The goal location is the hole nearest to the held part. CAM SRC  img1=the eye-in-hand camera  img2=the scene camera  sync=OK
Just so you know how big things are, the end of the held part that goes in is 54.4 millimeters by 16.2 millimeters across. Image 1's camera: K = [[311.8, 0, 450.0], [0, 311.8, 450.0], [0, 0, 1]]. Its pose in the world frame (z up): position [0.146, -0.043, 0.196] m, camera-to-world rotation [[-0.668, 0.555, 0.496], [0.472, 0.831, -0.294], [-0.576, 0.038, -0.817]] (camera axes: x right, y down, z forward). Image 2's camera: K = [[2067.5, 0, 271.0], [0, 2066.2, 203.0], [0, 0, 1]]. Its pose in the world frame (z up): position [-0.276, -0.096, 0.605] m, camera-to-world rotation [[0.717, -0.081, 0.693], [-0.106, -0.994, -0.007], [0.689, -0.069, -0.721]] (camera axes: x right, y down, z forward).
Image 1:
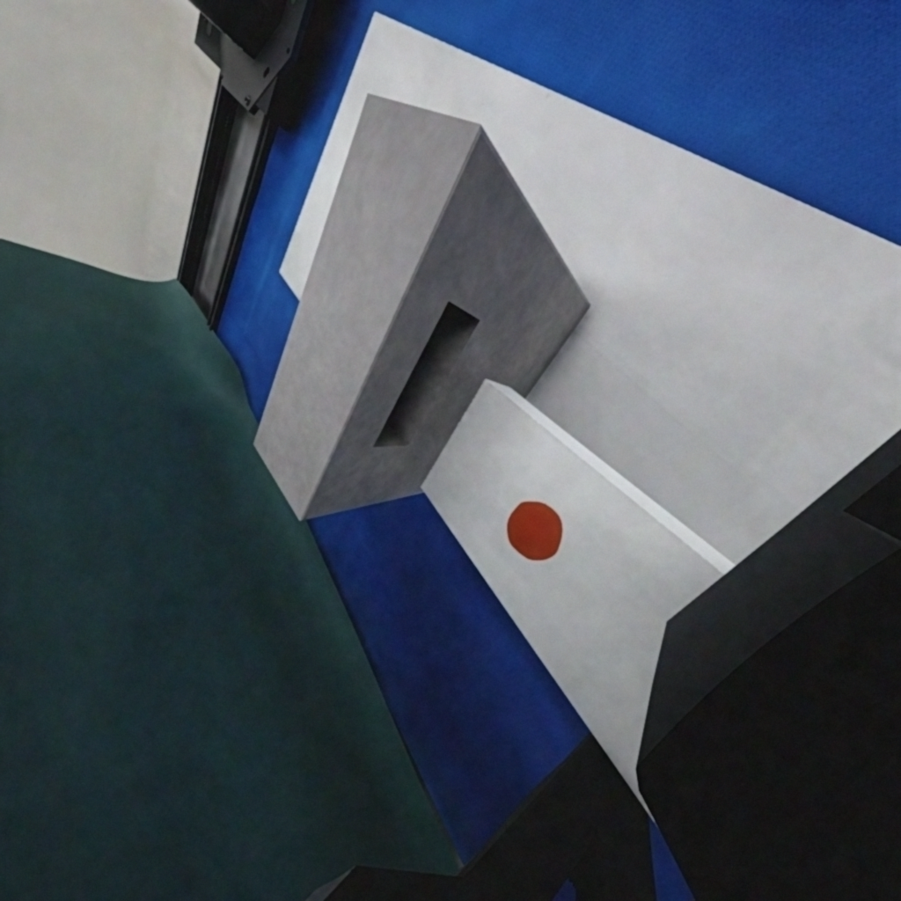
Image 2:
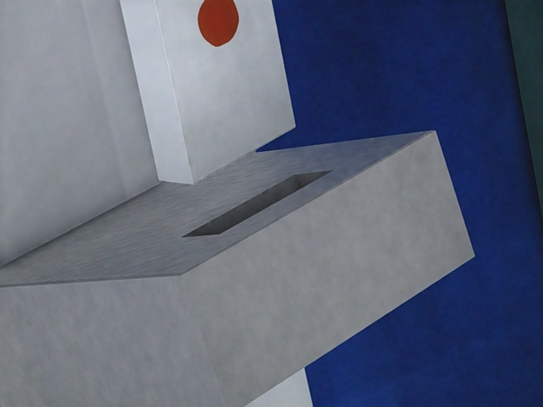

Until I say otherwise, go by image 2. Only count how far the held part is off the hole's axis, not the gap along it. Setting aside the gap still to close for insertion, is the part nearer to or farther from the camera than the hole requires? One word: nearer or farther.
farther
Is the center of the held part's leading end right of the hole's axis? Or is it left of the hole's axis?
Left
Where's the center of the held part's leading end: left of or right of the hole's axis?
Left
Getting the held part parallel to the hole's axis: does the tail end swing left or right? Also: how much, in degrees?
7 deg left
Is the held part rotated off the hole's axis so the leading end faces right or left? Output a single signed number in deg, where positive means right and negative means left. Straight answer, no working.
-7
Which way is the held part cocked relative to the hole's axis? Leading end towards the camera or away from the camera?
Away
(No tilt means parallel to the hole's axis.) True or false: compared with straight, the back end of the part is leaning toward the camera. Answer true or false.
true
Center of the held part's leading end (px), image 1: (463, 439)
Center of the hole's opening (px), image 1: (424, 385)
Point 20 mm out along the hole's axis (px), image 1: (460, 417)
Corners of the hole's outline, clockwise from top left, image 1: (448, 301), (479, 320), (407, 445), (373, 447)
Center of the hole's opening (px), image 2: (258, 203)
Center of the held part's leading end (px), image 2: (228, 153)
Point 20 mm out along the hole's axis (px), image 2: (239, 147)
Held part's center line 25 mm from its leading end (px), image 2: (214, 84)
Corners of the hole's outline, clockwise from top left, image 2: (180, 237), (294, 174), (333, 170), (219, 234)
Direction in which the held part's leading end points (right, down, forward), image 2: [0.18, 0.92, 0.34]
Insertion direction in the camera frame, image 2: [0.31, 0.93, 0.21]
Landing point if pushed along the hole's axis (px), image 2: (241, 192)
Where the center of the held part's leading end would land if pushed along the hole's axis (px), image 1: (441, 418)
